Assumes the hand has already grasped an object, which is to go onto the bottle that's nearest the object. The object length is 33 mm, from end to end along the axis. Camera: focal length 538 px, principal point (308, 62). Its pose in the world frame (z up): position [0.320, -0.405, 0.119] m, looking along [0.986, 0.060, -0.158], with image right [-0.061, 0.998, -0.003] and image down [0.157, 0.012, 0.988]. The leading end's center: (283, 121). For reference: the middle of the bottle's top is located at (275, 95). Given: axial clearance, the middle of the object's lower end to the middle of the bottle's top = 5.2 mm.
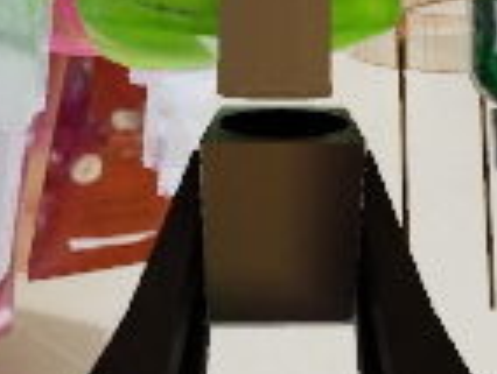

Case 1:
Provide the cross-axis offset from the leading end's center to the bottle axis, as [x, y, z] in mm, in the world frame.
[3.3, -1.5, 0.0]
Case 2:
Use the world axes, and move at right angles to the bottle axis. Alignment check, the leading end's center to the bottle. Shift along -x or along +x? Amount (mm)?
Can't tell exactly from this view: probably between 14.0 mm -x and 15.0 mm +x. I'd look again from closer, or from another side.
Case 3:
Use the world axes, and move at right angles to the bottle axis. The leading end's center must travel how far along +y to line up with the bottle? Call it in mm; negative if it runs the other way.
-1.5
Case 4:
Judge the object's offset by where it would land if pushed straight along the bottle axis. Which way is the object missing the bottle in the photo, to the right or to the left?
It's missing it to the right.
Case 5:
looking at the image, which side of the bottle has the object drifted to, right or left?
right
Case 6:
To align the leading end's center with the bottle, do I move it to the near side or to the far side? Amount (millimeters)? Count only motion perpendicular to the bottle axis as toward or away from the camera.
Unclear from this view: probably between 2.0 mm to the near side and 28.0 mm to the far side. A closer look or another angle would help.
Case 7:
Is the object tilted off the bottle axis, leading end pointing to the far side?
No
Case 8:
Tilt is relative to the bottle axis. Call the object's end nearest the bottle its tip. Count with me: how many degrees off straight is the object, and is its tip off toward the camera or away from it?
16 degrees, toward the camera.
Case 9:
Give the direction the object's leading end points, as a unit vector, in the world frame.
[-0.27, 0.00, -0.96]
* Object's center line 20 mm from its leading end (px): (282, 222)
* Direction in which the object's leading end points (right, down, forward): [0.02, -0.99, -0.11]
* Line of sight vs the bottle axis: 84°
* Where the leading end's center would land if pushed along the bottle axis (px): (283, 94)
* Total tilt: 16°
